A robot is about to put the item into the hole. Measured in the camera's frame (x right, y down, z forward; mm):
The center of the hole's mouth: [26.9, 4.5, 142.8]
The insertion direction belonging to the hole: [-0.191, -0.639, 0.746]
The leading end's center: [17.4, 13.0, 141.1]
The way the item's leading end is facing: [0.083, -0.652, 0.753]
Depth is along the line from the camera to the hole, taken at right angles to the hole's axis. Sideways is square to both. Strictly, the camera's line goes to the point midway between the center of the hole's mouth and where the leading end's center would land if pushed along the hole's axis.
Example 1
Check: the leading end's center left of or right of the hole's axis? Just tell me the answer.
Left
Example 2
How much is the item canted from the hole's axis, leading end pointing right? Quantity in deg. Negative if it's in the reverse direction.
14.6
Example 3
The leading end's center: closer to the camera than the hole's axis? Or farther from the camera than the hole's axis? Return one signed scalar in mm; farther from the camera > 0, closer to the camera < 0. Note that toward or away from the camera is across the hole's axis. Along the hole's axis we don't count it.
0.8
